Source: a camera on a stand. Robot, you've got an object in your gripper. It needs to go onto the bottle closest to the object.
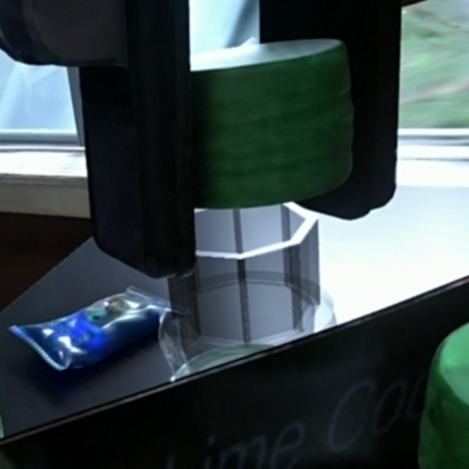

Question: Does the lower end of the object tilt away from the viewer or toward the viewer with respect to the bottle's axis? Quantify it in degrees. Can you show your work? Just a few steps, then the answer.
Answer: Lower end at (251, 185)
10 mm back along its center line: (246, 112)
If it were straight, that would be at (246, 114)
The difference has a component of 2.5 px away from the viewer
At about 2.16 px/mm, that's 2.5 / 2.16 = 1.2 mm
Its top leans asin(1.2 / 10) = 7° that way, so its lower end points toward the viewer
Final answer: 7 degrees toward
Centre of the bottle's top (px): (238, 225)
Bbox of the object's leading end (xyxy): [156, 162, 351, 212]
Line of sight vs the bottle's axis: 66 degrees
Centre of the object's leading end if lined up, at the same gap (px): (235, 188)
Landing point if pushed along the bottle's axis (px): (253, 223)
